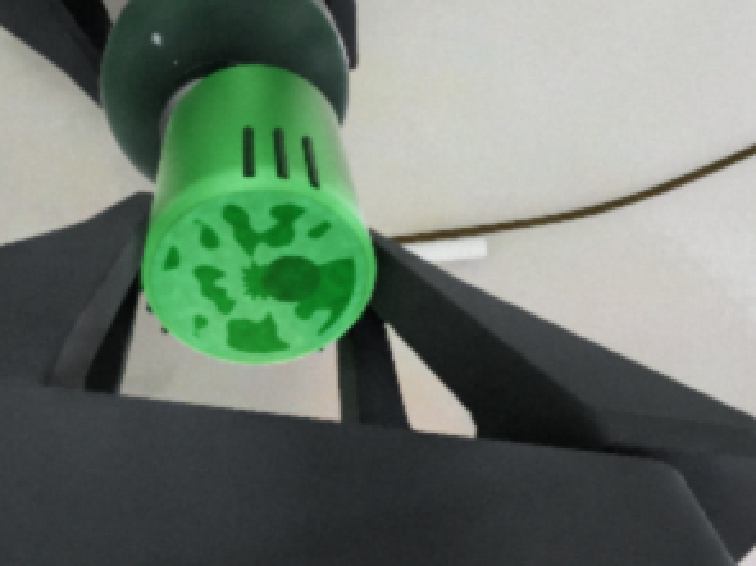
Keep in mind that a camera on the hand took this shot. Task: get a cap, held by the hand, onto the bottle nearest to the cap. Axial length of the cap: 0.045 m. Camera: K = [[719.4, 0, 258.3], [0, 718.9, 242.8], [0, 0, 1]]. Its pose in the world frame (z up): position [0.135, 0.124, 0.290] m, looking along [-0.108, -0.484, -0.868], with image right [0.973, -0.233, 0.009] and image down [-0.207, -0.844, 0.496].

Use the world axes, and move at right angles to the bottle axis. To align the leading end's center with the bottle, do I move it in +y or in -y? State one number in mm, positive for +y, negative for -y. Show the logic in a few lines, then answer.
Move right ≈ -6.8 mm, along [0.96, -0.29, 0.00]
Move away from the camera ≈ -1.3 mm, along [-0.29, -0.96, 0.00]
y: -6.8 × -0.29 + -1.3 × -0.96 = 3.2 mm
Answer: 3.2

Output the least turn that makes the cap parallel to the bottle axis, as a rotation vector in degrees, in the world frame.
[-5, 0, 0]

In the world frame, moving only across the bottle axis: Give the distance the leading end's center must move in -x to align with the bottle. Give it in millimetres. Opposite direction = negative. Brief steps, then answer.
Move right ≈ -6.8 mm, along [0.96, -0.29, 0.00]
Move away from the camera ≈ -1.3 mm, along [-0.29, -0.96, 0.00]
x: -6.8 × 0.96 + -1.3 × -0.29 = -6.2 mm
Answer: 6.2

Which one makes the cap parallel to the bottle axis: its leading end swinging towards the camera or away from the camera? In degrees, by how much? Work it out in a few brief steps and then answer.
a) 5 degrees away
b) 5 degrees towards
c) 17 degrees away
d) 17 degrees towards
If it were straight, the cap would be seen about 22° from end-on
It's seen about 27° from end-on
Its tail end leans 27 - 22 = 5° away from the camera, so its leading end points towards the camera
Answer: a

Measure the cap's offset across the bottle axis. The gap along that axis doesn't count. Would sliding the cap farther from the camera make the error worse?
Yes

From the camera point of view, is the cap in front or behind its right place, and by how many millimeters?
Behind, 1.3 mm

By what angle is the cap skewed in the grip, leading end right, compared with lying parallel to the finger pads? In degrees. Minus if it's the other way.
0

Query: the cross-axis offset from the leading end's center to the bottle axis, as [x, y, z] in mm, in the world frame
[-6.1, 3.3, 0.0]

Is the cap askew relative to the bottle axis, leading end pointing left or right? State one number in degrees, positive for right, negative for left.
-1

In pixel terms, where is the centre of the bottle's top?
[220, 136]

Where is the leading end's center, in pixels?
[253, 148]

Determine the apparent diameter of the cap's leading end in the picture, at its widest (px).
177 px

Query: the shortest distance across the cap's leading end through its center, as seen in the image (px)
158 px

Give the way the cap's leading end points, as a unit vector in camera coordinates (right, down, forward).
[-0.03, -0.57, 0.82]

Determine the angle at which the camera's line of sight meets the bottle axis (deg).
21 degrees

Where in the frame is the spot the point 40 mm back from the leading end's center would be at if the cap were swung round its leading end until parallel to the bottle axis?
[253, 244]

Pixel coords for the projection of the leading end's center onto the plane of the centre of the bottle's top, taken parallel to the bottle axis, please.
[253, 144]
